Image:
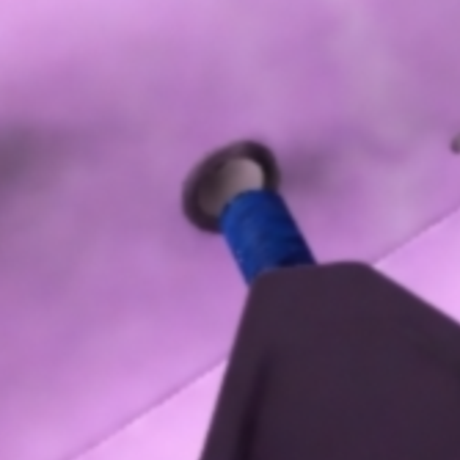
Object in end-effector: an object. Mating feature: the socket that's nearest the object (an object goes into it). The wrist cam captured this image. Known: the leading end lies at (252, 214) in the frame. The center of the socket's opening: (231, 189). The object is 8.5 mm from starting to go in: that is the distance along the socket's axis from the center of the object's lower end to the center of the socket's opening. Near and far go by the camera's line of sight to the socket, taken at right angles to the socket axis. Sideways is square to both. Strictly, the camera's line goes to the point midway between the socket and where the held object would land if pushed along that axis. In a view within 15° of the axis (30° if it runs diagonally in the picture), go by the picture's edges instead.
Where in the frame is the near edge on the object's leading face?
(236, 192)
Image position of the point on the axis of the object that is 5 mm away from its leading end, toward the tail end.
(264, 239)
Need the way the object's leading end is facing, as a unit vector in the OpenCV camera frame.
[-0.38, -0.53, 0.75]
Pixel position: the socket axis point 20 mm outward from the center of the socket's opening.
(299, 281)
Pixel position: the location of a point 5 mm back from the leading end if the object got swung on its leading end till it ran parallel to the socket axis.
(269, 237)
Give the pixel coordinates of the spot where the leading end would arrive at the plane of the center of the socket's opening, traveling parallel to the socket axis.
(225, 177)
